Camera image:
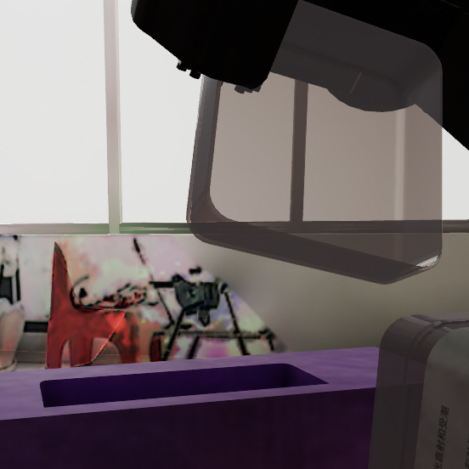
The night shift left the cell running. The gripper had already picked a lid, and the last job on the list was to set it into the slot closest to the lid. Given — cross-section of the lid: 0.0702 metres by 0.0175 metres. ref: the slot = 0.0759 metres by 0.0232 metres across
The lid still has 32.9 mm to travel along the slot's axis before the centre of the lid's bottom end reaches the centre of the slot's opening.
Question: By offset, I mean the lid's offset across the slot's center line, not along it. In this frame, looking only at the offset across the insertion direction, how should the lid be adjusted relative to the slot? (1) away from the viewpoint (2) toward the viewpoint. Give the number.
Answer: 2

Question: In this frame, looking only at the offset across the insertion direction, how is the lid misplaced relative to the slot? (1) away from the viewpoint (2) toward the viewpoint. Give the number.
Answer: 1
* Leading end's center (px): (311, 258)
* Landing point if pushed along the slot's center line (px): (305, 375)
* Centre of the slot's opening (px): (181, 382)

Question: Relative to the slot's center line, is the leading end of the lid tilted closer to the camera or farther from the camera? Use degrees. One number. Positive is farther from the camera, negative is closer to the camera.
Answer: -26

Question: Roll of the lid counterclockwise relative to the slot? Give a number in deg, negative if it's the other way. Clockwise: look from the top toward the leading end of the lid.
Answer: 0

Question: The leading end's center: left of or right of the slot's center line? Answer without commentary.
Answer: Right

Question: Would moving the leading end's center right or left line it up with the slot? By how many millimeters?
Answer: Left, 34 mm
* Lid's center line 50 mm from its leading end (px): (320, 98)

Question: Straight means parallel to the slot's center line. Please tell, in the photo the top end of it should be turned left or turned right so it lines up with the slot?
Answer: left

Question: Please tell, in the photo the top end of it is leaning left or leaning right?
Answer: right
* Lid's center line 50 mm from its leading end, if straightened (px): (320, 61)
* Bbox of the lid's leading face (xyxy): [191, 219, 431, 289]
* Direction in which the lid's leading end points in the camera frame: [-0.13, 0.96, -0.25]
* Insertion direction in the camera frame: [0.01, 0.98, 0.19]
